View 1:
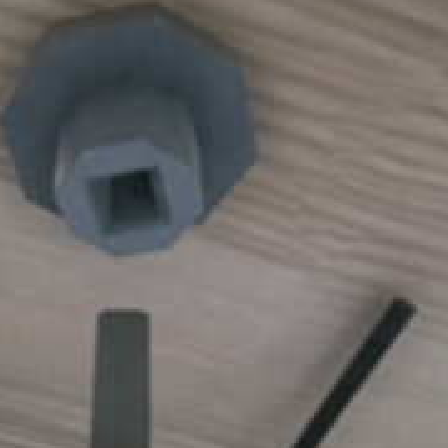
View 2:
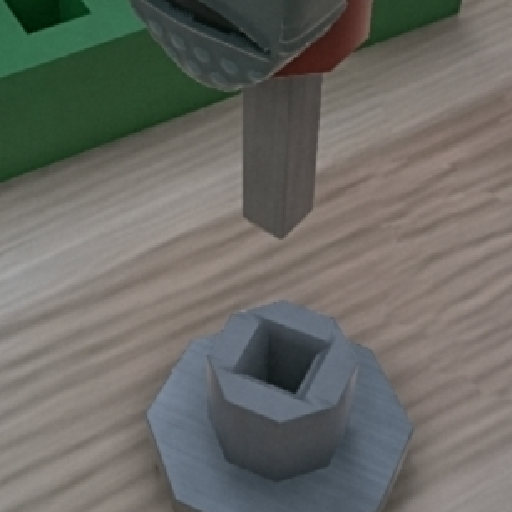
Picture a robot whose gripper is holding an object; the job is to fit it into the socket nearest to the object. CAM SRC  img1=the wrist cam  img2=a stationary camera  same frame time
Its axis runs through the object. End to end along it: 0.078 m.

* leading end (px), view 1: [123, 324]
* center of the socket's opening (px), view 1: [128, 202]
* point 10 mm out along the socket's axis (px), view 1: [127, 237]
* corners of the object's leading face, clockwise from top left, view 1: [98, 305], [148, 305], [148, 342], [99, 341]
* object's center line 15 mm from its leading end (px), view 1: [121, 399]
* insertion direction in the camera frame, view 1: [0.02, -0.63, 0.77]
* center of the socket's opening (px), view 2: [282, 357]
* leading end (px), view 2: [277, 221]
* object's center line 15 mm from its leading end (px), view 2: [279, 146]
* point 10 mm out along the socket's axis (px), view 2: [284, 322]
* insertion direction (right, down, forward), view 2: [0.03, 0.64, 0.77]
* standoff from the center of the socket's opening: 33.4 mm
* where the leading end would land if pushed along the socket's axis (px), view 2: [270, 353]
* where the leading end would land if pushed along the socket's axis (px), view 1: [126, 192]
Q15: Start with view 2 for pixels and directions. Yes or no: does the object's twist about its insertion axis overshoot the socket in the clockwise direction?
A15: Yes
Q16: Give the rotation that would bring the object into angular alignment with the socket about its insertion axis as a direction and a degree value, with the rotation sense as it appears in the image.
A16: anticlockwise 12 deg
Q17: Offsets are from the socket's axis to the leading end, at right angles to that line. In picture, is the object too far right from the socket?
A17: No
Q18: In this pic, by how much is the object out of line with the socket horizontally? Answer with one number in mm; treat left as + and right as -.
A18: +2.0 mm
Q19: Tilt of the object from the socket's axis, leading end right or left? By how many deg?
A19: 1 degree right
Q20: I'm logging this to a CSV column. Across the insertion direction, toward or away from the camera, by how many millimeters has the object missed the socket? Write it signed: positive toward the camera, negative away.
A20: -0.9
